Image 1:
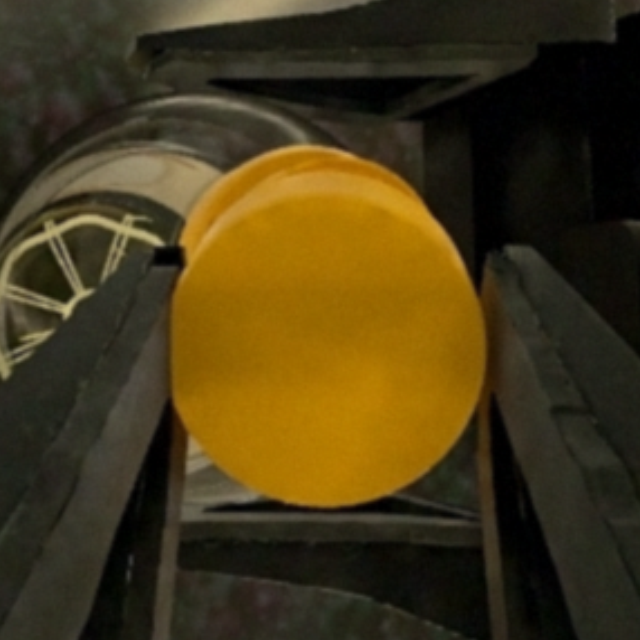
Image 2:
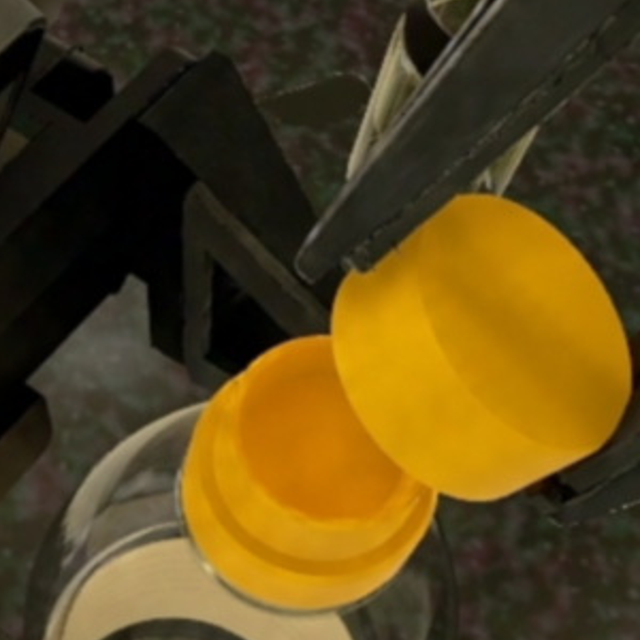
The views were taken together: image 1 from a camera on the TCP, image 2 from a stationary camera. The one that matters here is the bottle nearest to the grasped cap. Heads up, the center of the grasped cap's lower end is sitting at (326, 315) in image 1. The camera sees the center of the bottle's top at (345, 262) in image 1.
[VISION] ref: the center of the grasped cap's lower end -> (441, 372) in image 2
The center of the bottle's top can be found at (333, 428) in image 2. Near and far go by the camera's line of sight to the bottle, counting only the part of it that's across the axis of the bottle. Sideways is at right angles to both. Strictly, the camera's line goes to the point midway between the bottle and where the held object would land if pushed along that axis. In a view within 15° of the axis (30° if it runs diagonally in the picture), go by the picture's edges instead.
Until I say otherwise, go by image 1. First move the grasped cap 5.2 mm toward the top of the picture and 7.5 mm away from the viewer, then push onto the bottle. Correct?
No. Swing the grasped cap's rear end 13° toward the top of the picture and 22° away from the viewer, pivoting on its leading end. Then make that move, and push it straight on.
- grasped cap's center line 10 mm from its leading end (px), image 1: (324, 345)
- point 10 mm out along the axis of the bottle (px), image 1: (377, 255)
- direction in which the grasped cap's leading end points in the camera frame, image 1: [0.01, -0.07, 1.00]
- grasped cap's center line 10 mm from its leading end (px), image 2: (510, 329)
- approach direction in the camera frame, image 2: [-0.03, 0.37, 0.93]
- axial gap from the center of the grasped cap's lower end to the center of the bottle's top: 12.3 mm
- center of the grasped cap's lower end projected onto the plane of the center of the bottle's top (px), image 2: (410, 422)
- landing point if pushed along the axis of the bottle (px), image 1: (291, 319)
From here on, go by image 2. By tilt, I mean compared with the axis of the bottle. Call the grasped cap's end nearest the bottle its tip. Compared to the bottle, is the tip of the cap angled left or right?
Left.
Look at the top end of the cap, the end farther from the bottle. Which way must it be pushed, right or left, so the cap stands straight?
Left
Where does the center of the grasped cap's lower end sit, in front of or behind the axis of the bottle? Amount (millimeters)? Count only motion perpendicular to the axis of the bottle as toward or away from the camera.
behind, 5.3 mm
